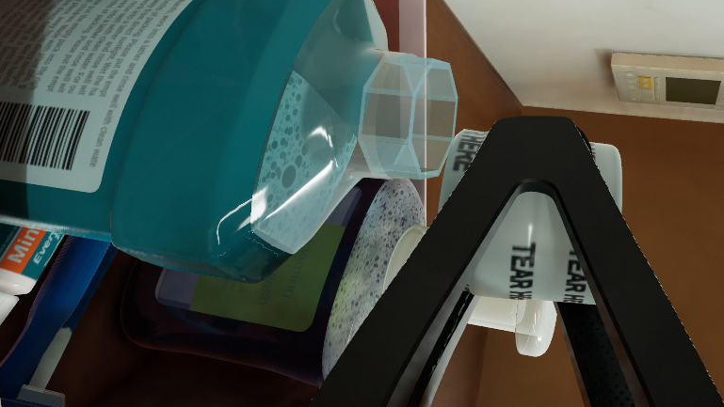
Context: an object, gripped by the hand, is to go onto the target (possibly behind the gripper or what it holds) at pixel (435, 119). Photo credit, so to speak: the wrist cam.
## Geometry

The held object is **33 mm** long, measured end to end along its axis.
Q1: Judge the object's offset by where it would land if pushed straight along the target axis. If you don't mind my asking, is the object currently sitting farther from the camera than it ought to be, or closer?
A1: closer
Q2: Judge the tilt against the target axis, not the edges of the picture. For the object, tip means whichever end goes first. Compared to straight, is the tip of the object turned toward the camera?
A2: Yes
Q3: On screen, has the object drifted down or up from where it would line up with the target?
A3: Down
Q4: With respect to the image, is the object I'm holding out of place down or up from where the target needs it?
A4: down
